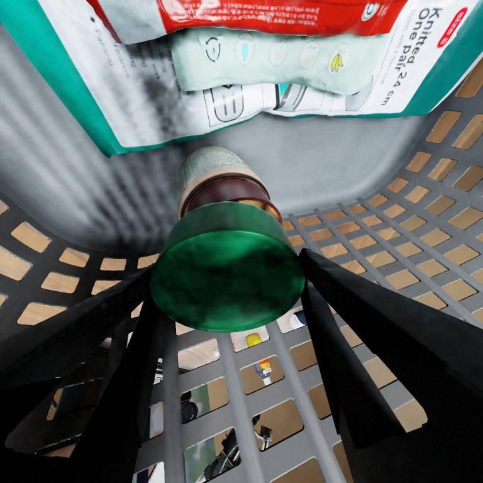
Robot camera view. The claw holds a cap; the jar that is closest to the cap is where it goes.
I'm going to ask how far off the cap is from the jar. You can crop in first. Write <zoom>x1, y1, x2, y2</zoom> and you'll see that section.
<zoom>90, 140, 320, 370</zoom>
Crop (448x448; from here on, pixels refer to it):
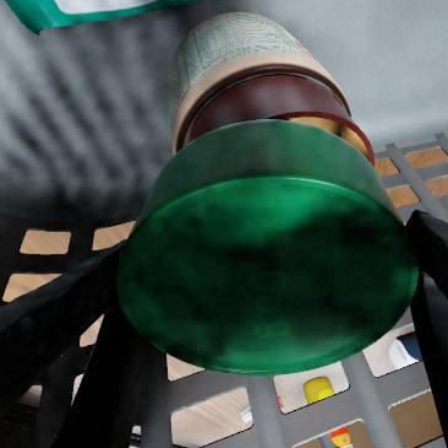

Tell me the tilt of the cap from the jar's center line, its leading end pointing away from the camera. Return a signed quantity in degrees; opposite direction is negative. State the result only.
13

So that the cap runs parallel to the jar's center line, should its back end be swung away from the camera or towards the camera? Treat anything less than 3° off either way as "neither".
Away

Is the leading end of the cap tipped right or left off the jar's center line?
Right

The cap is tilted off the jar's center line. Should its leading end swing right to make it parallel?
No
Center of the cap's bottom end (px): (271, 231)
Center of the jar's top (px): (289, 196)
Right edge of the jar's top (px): (375, 161)
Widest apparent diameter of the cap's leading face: 239 px
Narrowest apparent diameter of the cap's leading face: 186 px
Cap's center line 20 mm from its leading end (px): (272, 287)
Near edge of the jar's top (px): (263, 118)
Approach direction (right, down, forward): [-0.31, -0.68, 0.67]
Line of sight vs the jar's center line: 47°
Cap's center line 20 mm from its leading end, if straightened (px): (293, 293)
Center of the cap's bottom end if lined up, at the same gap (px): (302, 223)
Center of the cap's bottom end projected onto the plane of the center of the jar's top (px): (261, 202)
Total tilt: 17°
